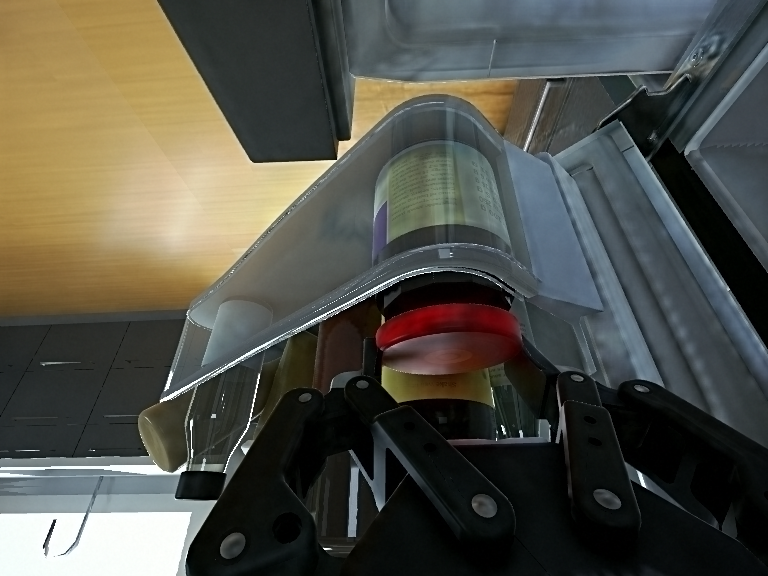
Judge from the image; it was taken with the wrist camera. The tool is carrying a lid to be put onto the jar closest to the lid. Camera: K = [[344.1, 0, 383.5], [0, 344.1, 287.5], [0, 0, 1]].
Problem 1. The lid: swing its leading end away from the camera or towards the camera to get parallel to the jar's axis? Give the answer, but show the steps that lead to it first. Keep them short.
If it were straight, the lid would be seen about 66° from end-on
It's seen about 69° from end-on
Its back end leans 69 - 66 = 3° away from the camera, so its leading end points towards the camera
So: away

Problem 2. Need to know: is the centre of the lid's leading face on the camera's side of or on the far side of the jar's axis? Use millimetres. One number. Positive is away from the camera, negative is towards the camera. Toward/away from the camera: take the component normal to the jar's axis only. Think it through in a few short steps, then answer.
Leading end at (445, 333), jar at (445, 316)
Gap along the axis ≈ 6.5 mm
Pushed straight on, it lands at (444, 320)
Its miss has a component of 4.6 px away from the camera
Scale that way ≈ 0.96 px/mm
Offset = 4.6 / 0.96 = 4.8 mm
So: +4.8

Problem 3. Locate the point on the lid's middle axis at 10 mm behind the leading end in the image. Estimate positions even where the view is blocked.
(447, 354)

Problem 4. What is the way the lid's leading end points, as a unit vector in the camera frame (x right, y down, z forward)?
[-0.02, -0.88, 0.48]

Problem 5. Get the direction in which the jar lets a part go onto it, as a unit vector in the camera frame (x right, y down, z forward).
[0.00, -0.85, 0.53]
